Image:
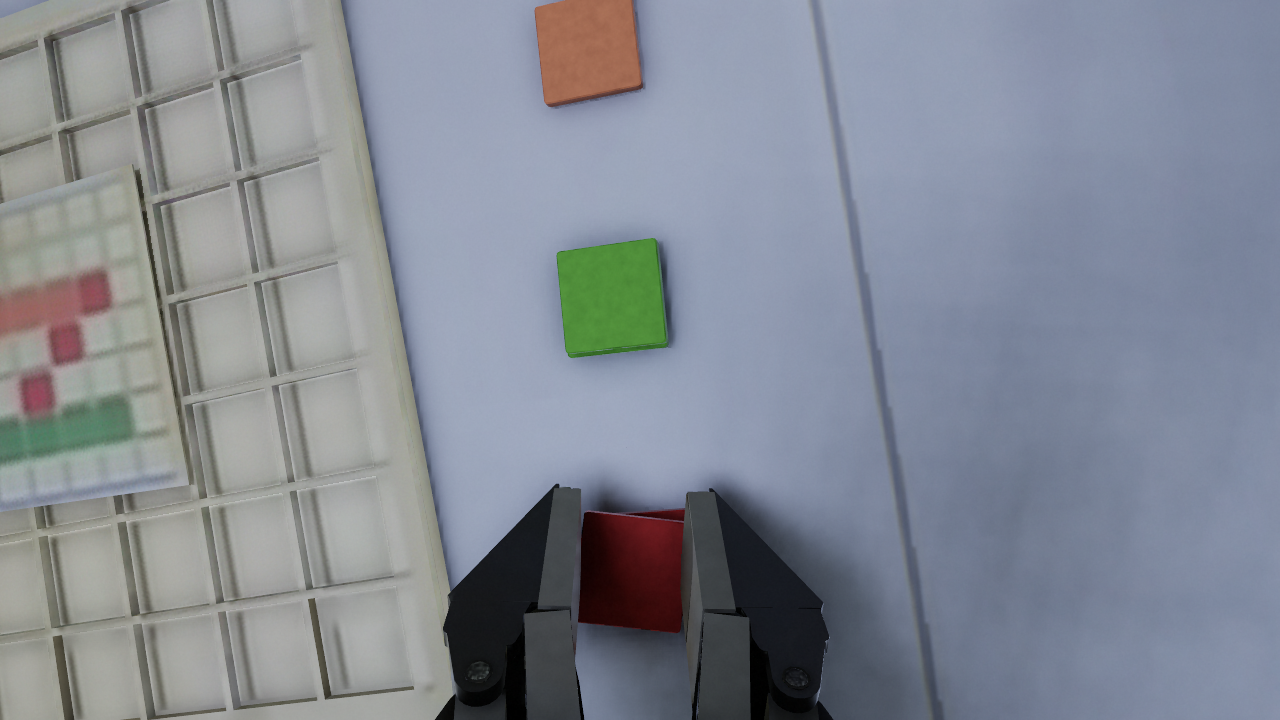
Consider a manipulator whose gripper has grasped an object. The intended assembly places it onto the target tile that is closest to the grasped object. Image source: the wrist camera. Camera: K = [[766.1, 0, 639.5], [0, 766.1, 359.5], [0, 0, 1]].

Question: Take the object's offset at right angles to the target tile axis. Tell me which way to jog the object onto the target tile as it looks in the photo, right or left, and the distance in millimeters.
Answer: Right, 1 millimeter

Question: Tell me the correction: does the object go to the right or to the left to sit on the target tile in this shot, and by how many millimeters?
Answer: To the right, 1 millimeter

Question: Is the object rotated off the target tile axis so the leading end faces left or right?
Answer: Left

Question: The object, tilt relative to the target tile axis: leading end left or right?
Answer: Left

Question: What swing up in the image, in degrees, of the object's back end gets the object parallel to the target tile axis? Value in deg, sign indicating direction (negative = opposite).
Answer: -2

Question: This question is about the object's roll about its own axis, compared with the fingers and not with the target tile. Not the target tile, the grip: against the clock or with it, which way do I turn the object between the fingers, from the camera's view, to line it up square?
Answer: against

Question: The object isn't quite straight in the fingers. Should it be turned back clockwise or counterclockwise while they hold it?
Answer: It should be turned back counterclockwise, 5 degrees.

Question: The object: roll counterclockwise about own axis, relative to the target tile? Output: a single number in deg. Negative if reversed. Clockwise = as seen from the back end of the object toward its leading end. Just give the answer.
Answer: -13

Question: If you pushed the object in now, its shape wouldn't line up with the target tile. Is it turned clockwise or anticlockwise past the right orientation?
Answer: It's turned clockwise past it.

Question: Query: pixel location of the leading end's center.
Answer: (631, 569)

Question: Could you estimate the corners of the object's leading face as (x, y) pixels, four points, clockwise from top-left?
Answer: (584, 509), (691, 521), (679, 630), (571, 618)

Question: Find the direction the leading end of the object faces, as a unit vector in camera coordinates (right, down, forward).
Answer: [-0.04, 0.05, 1.00]

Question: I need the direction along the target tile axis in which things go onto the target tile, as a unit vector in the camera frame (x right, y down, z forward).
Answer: [0.22, 0.02, 0.97]

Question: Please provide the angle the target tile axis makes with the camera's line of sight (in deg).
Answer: 19°

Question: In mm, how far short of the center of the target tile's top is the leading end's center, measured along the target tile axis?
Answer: 6 mm

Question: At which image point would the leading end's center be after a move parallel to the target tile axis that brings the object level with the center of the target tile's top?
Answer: (637, 563)
